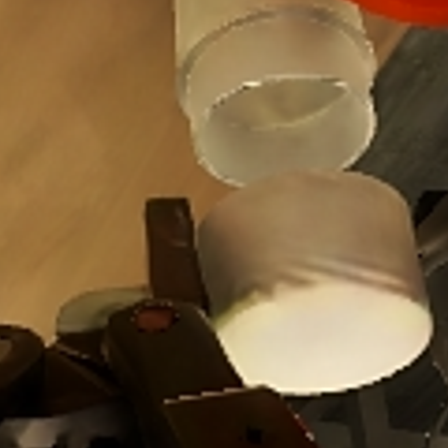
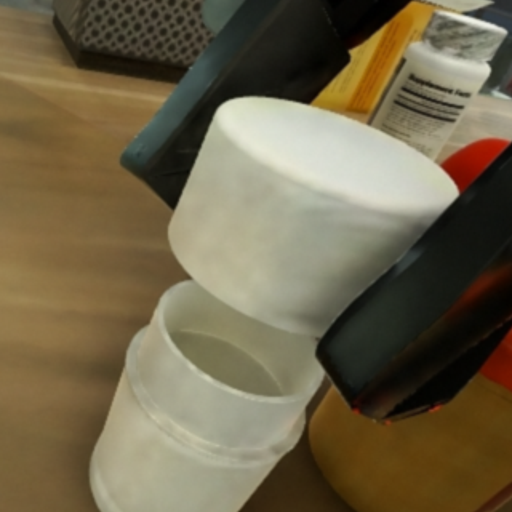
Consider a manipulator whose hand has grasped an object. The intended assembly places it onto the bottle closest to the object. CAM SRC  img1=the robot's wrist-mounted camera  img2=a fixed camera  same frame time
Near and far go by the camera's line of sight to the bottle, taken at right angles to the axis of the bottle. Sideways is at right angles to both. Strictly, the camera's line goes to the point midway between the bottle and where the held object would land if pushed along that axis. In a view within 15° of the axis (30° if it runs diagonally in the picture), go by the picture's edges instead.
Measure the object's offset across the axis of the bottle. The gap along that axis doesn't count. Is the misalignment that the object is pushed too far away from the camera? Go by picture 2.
No
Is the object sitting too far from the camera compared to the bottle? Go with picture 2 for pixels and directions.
No
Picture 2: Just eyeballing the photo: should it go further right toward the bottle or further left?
It should go further right.
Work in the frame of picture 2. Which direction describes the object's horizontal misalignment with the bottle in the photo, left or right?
Left
